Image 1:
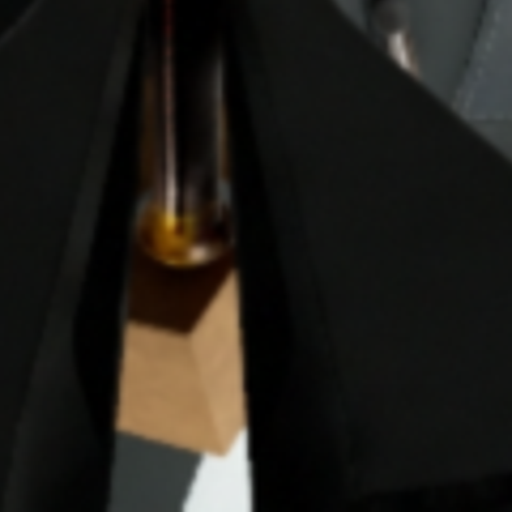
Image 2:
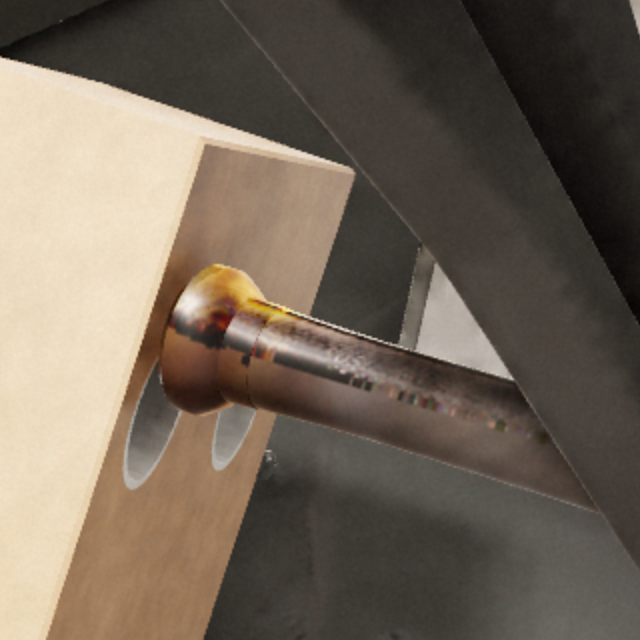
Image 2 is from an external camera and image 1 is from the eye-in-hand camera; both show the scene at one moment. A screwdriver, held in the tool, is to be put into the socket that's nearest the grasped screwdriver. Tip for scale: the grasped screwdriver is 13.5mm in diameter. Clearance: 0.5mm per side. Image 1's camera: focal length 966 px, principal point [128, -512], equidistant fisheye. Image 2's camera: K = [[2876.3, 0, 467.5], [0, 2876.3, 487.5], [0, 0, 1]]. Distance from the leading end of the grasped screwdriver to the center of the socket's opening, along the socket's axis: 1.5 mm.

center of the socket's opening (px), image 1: [186, 207]
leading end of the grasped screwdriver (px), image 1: [186, 236]
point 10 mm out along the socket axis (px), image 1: [174, 158]
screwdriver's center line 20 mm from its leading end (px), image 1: [186, 144]
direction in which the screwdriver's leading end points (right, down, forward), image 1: [0.03, 0.99, 0.11]
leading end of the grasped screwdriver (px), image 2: [188, 333]
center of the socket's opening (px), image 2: [160, 406]
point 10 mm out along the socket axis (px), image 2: [260, 442]
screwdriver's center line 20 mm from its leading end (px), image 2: [383, 393]
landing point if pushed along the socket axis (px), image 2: [173, 328]
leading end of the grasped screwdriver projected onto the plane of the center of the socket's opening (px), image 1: [188, 243]
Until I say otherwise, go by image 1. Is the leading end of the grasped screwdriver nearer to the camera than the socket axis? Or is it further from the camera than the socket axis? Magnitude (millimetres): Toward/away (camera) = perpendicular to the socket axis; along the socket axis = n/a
nearer, 8.6 mm
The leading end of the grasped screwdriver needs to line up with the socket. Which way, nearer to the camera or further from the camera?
further
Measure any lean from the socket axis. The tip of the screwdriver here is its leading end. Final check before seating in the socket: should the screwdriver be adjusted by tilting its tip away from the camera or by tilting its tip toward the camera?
It should be adjusted by tilting its tip 10° toward the camera.
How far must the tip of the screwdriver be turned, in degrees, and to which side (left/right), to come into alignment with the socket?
8 degrees, right
